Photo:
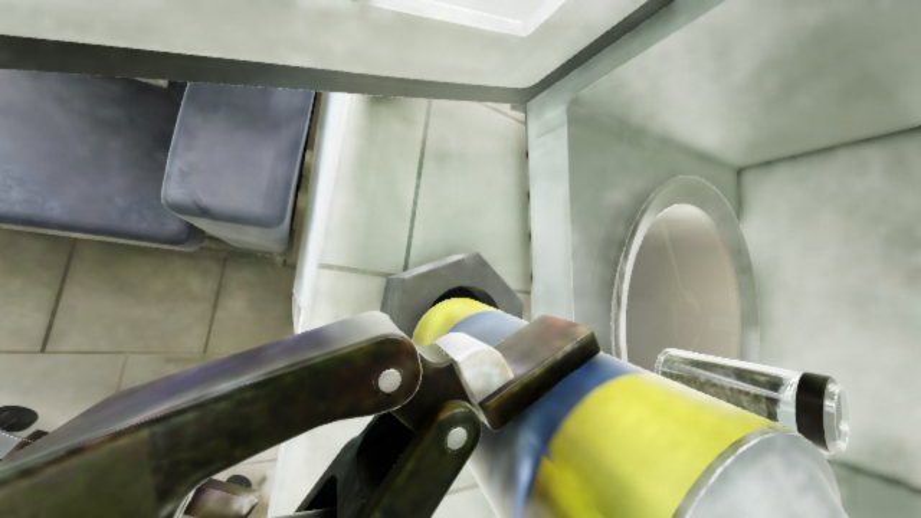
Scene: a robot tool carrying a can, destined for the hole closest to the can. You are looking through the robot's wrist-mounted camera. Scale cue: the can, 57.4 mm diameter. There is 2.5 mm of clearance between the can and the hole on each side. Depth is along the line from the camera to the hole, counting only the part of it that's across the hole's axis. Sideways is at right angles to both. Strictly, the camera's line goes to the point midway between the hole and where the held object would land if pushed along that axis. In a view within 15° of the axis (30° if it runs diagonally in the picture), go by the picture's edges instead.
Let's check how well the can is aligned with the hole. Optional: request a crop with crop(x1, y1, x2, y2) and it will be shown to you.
crop(270, 48, 740, 518)
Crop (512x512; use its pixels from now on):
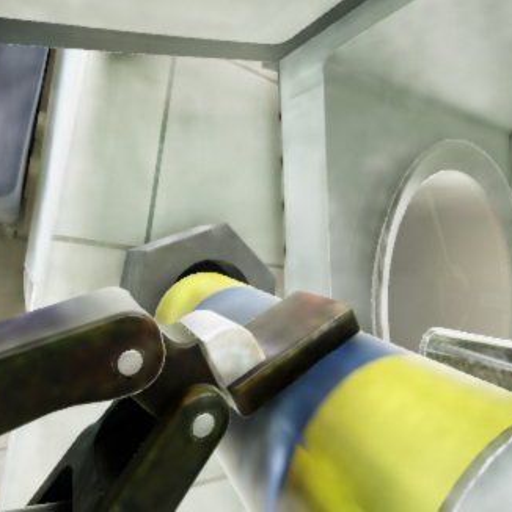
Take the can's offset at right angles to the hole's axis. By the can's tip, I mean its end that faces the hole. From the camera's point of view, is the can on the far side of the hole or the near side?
The near side
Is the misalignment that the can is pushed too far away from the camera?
No
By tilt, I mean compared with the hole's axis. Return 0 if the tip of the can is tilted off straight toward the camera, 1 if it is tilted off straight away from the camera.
1
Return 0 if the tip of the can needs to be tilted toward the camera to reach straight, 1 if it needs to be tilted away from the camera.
0
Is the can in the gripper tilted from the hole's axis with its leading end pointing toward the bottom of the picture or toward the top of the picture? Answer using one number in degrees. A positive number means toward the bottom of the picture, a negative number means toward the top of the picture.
-8
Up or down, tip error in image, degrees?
Up 8°
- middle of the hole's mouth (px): [212, 311]
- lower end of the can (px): [203, 322]
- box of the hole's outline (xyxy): [163, 259, 253, 365]
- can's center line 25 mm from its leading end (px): [220, 338]
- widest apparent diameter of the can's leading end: 105 px
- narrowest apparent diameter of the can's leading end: 91 px
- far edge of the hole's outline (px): [251, 326]
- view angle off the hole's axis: 33°
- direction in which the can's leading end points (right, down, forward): [-0.36, -0.03, 0.93]
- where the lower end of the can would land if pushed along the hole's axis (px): [198, 320]
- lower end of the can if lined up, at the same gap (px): [218, 313]
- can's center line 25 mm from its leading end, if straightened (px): [228, 332]
